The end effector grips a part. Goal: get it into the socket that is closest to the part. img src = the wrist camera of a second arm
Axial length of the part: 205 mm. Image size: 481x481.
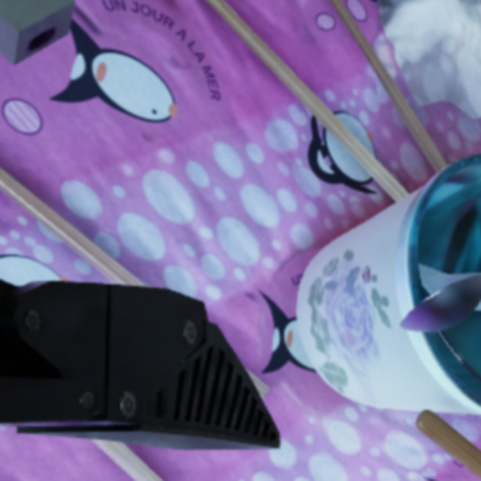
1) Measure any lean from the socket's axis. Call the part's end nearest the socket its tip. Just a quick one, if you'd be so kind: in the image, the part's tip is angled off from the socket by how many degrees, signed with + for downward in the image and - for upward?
+5°
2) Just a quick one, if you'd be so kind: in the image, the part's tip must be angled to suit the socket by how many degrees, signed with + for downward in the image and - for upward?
-5°
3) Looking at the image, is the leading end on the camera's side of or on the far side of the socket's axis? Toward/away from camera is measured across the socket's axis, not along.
camera's side
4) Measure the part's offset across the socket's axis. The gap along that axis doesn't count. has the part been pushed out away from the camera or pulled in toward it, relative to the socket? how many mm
pulled in toward the camera, 2 mm
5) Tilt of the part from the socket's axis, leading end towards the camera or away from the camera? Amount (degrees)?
6 degrees towards
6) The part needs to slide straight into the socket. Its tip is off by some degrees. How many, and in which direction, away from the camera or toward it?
6 degrees, toward the camera.
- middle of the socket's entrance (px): [41, 39]
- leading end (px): [419, 416]
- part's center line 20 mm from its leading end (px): [452, 442]
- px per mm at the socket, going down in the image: 2.8
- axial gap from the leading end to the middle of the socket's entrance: 198 mm
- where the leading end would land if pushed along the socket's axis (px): [39, 37]
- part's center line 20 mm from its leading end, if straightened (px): [450, 446]
